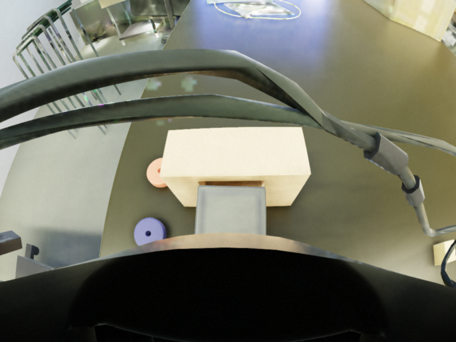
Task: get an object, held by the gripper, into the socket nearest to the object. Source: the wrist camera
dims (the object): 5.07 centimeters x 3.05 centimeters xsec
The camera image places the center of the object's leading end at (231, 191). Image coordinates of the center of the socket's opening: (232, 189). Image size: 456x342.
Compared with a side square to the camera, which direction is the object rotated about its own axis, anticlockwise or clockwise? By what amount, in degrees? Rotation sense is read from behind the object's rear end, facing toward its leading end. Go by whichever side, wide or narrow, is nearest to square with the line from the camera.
0°
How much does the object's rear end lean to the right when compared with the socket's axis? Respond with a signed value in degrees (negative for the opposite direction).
-1
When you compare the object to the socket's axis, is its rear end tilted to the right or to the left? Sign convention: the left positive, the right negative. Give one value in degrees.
1
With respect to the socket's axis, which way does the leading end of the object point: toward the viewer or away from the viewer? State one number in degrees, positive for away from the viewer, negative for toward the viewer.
-6
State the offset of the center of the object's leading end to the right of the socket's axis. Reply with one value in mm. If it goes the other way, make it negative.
-0.3
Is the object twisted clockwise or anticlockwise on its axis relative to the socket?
Clockwise
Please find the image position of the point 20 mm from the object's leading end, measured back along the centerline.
(231, 215)
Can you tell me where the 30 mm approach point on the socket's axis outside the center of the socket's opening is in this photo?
(231, 223)
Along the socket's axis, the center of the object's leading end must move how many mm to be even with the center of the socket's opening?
4.6 mm
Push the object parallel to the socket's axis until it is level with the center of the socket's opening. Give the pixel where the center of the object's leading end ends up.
(231, 185)
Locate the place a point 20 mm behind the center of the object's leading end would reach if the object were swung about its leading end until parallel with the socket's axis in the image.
(231, 215)
